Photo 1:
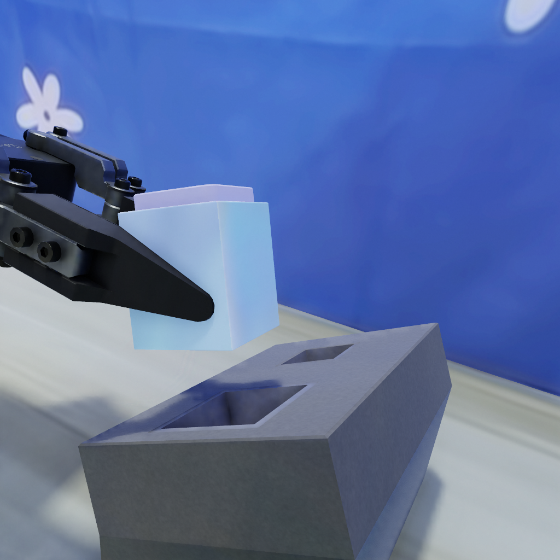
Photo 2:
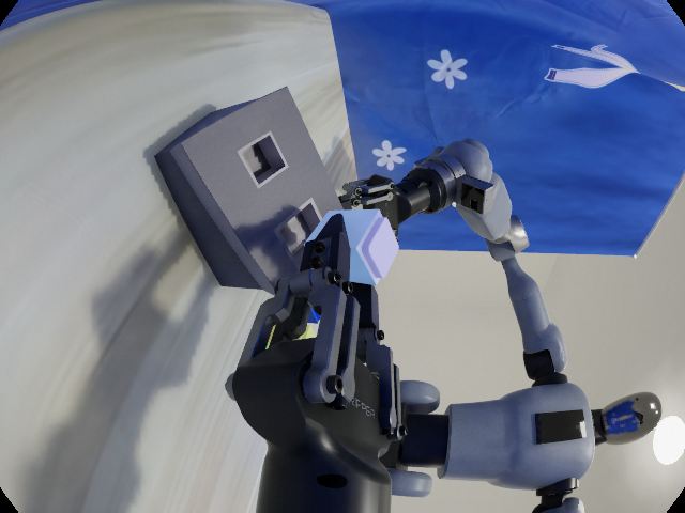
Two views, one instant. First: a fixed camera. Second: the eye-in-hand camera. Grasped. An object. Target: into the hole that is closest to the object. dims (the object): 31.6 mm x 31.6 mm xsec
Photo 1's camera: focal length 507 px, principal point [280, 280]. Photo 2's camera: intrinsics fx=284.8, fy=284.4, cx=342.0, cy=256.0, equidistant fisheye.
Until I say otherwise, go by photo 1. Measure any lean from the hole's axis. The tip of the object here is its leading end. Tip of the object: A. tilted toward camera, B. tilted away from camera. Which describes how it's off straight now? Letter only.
B
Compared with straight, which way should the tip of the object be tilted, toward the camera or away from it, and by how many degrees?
Toward the camera, 5°
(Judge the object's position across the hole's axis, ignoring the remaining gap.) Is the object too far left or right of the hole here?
left
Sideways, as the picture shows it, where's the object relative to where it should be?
Too far left
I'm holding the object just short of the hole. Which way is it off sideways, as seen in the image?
Left.
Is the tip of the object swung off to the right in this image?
No.
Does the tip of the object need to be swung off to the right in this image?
Yes.
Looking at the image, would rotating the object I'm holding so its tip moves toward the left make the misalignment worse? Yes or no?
Yes
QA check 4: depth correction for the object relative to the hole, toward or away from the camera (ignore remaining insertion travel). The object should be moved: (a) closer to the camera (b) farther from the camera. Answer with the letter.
b
